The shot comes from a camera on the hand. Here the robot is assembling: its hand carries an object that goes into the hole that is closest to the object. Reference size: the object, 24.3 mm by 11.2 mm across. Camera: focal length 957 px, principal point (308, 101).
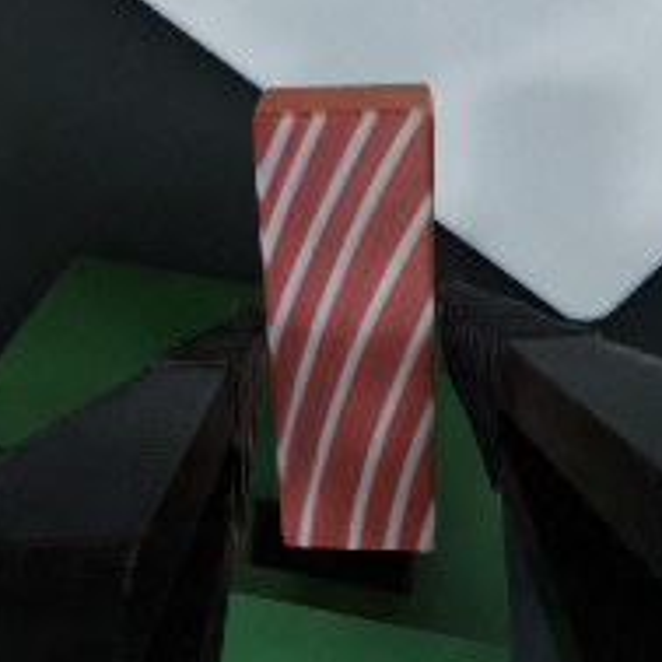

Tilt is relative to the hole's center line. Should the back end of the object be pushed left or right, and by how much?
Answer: Right, 10°
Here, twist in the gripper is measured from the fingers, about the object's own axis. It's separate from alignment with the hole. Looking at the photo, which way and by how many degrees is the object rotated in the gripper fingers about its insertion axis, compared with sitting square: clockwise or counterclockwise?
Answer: clockwise, 7°
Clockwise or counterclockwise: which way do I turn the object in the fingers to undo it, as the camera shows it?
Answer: counterclockwise
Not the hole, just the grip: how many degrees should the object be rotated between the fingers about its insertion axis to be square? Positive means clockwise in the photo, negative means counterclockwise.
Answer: -7°
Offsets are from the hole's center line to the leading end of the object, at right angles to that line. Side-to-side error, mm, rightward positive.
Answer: 4.3 mm
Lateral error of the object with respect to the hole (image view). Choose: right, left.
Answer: Right
